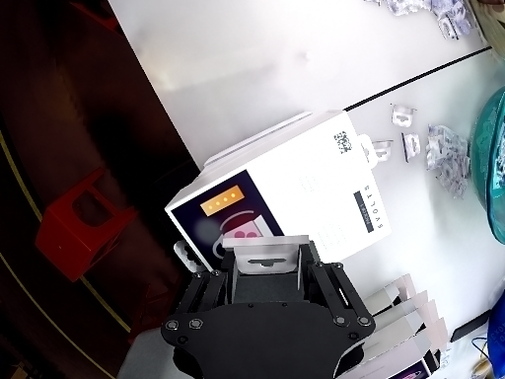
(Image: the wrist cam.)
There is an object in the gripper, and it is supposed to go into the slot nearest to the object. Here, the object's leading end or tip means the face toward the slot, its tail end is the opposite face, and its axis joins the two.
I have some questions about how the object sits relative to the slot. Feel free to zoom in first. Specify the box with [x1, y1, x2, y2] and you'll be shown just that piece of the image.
[190, 190, 320, 320]
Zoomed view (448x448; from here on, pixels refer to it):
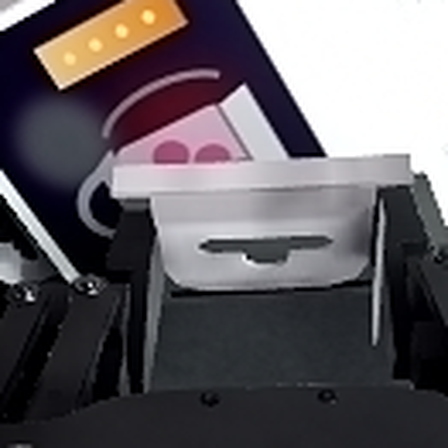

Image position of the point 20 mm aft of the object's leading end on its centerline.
(264, 223)

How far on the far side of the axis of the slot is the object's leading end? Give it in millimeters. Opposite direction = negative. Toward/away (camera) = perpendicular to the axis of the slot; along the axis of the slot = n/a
0

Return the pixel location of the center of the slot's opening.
(271, 289)

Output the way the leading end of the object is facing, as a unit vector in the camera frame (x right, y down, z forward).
[0.07, 0.81, 0.58]

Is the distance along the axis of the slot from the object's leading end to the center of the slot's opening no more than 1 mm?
Yes

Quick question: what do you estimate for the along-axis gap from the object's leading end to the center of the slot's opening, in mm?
1

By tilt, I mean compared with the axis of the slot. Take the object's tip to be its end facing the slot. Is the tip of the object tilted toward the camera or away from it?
away

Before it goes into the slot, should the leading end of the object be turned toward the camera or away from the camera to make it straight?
toward

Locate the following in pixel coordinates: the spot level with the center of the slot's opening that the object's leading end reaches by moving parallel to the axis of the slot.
(267, 288)

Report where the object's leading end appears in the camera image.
(267, 286)
